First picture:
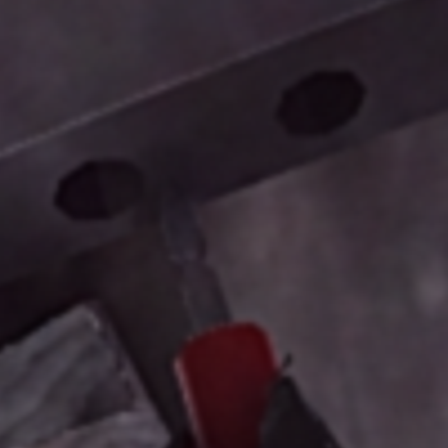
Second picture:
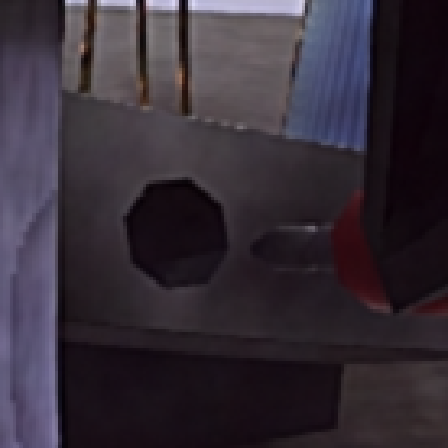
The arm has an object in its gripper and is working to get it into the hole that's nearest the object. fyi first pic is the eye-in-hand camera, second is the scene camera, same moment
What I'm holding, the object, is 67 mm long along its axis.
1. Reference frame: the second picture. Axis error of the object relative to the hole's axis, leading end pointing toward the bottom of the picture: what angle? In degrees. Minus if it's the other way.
-5

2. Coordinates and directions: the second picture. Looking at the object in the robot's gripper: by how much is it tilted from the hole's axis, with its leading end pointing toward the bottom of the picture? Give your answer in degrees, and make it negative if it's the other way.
-5

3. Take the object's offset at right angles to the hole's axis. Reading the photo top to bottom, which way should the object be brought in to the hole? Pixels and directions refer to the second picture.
Toward the top

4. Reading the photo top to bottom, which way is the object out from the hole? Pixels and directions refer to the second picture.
Toward the bottom

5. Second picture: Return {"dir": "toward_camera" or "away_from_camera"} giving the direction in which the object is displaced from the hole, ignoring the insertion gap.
{"dir": "away_from_camera"}

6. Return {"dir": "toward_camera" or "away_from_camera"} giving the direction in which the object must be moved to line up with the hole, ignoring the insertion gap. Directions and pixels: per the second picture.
{"dir": "toward_camera"}
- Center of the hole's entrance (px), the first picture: (100, 190)
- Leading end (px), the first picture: (168, 180)
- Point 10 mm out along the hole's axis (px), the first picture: (112, 235)
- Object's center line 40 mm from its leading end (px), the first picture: (235, 391)
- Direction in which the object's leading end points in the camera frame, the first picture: [-0.26, -0.85, 0.47]
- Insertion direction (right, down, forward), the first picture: [-0.25, -0.80, 0.55]
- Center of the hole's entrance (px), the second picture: (177, 233)
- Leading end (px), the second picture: (257, 249)
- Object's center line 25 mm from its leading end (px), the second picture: (351, 247)
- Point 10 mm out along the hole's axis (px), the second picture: (209, 225)
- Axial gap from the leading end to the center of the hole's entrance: 2.6 mm
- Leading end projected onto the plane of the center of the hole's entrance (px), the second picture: (249, 250)
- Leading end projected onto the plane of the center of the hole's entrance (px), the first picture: (164, 169)
